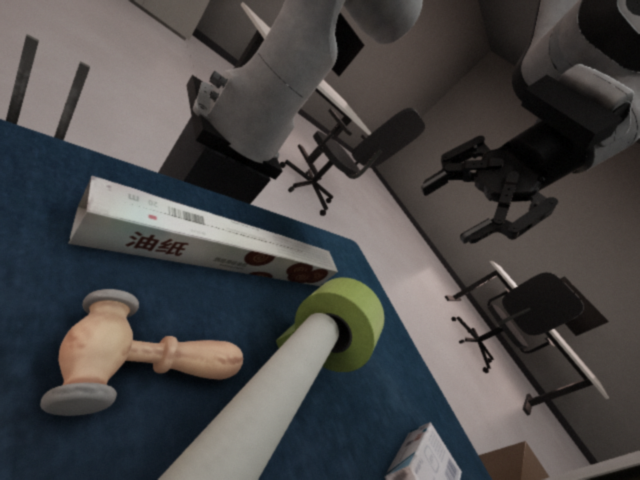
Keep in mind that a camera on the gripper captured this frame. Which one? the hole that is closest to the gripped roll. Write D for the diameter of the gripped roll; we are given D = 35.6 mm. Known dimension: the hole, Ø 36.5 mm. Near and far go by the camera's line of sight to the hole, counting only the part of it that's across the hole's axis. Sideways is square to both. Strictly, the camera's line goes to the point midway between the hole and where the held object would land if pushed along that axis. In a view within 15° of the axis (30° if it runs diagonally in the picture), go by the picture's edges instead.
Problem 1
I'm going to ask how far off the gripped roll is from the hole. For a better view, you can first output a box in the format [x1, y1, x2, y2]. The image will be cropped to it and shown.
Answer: [220, 250, 390, 420]
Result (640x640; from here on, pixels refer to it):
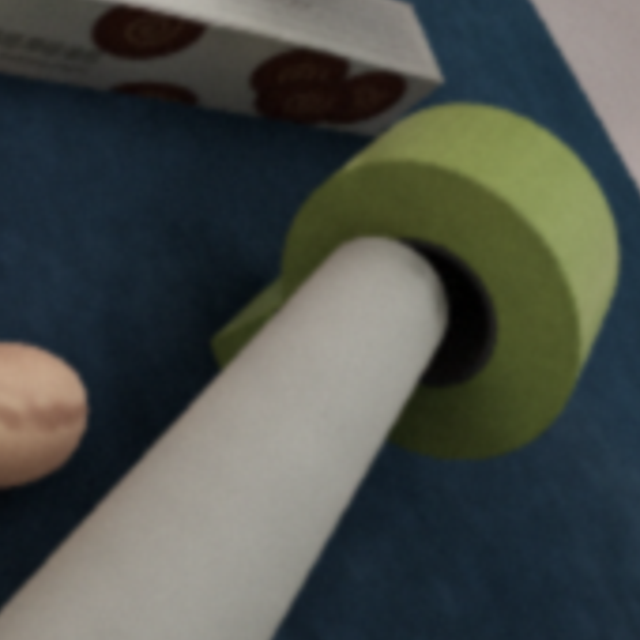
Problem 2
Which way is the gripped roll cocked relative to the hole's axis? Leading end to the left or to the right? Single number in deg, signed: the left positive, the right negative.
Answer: 2
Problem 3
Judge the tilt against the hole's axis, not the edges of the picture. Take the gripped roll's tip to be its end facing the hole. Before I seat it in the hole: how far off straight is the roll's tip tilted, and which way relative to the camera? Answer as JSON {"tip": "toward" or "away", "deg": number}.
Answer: {"tip": "away", "deg": 5}
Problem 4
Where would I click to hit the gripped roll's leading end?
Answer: (381, 302)
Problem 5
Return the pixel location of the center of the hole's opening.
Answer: (421, 313)
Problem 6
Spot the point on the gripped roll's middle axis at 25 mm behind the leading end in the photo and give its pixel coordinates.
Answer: (347, 348)
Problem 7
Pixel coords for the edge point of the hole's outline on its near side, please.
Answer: (459, 266)
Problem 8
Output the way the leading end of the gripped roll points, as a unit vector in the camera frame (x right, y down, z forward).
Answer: [0.32, -0.13, 0.94]
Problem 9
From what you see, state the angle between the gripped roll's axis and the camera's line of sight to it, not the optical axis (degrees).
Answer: 32
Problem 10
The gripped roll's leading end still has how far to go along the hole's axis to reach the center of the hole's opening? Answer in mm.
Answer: 3.1 mm
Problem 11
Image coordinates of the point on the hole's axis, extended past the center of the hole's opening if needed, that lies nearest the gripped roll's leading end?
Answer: (416, 319)
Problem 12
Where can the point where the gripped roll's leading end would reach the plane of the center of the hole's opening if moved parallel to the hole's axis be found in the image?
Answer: (385, 297)
